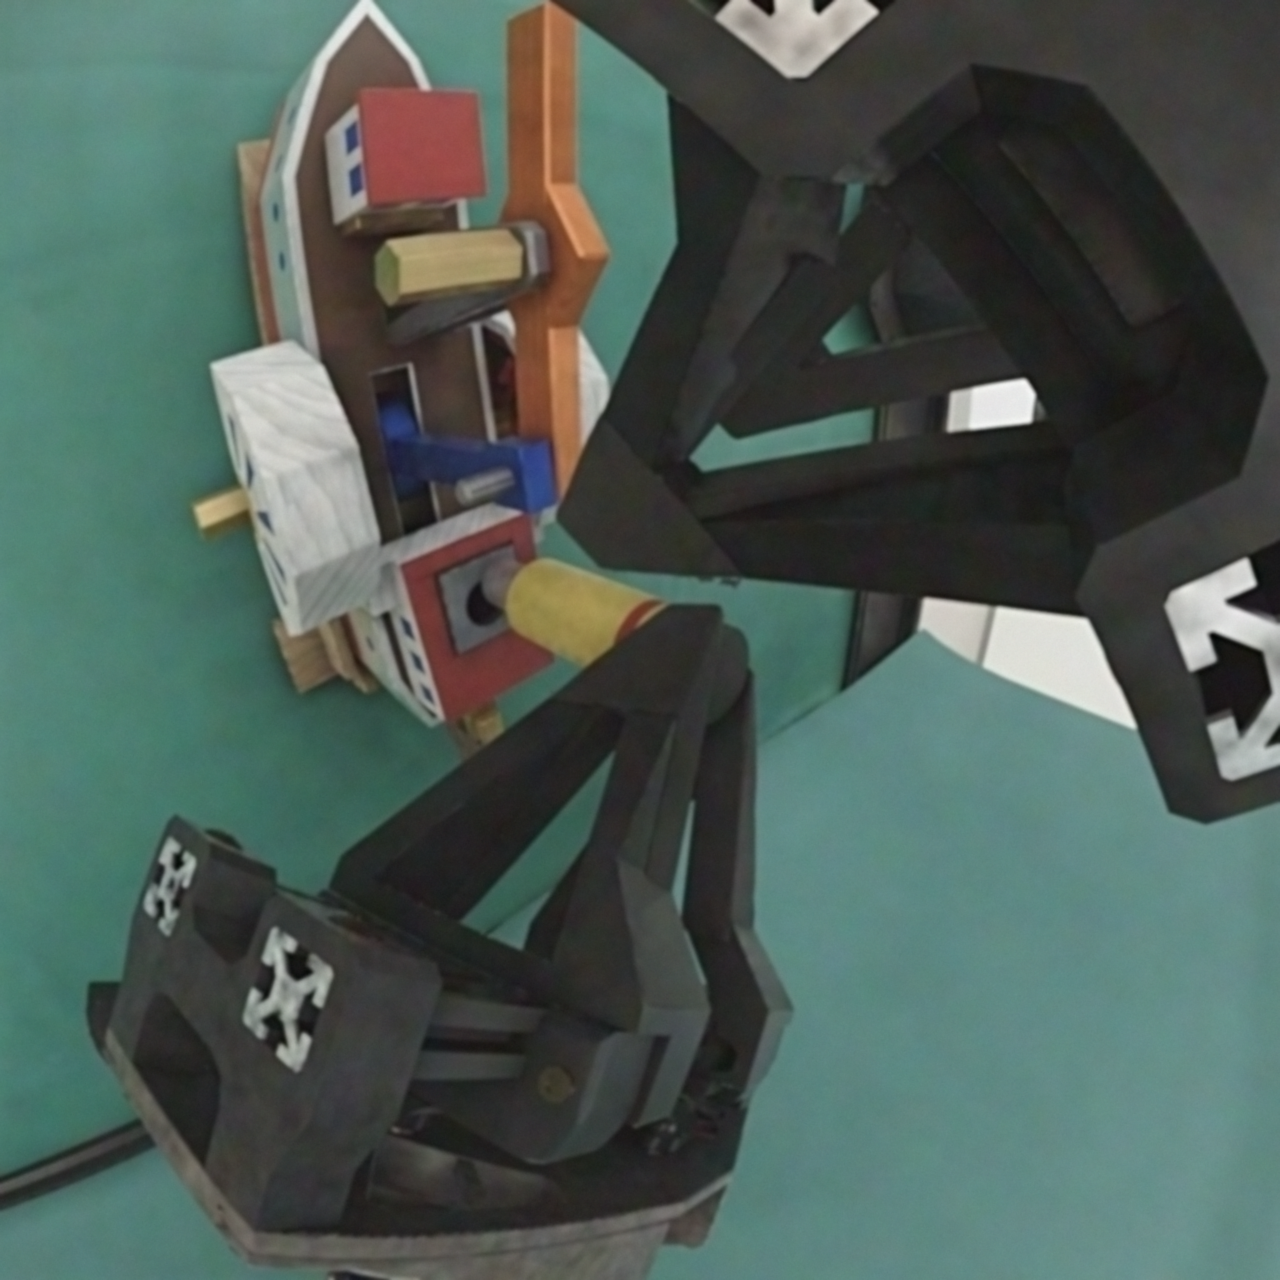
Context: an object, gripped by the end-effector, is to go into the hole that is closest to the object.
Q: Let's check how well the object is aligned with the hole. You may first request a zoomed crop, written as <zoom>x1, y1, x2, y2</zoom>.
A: <zoom>410, 510, 620, 720</zoom>
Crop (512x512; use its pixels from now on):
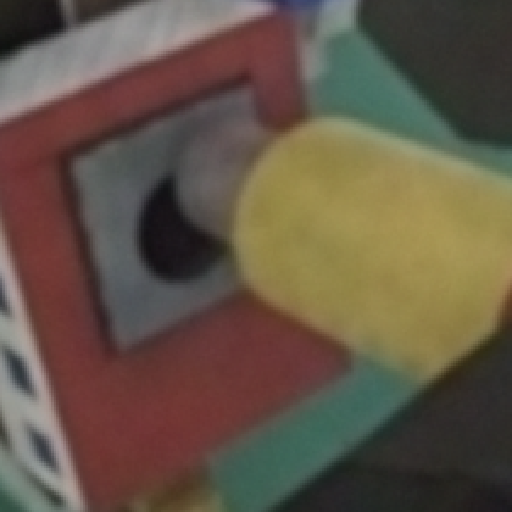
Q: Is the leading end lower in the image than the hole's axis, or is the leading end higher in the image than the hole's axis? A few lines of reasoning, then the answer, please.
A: Leading end at (214, 171), hole at (186, 225)
Gap along the axis ≈ 0.8 mm
Pushed straight in, it lands at (211, 169)
Its miss has a component of 61.2 px up in the image
Scale that way ≈ 8.24 px/mm
Offset = 61.2 / 8.24 = 7.4 mm
Answer: higher
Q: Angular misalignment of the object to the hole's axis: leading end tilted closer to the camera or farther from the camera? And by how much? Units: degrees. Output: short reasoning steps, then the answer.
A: Leading end at (214, 171)
50 mm back along its center line: (490, 292)
If it were straight, that would be at (497, 294)
The difference has a component of 7.0 px closer to the camera
At about 6.76 px/mm, that's 7.0 / 6.76 = 1.0 mm
Its rear end leans asin(1.0 / 50) = 1° that way, so its leading end points farther from the camera
Answer: farther, 1°
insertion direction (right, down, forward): [-0.71, -0.31, 0.63]
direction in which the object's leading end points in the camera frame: [-0.70, -0.30, 0.65]
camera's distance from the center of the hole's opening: 19.2 cm
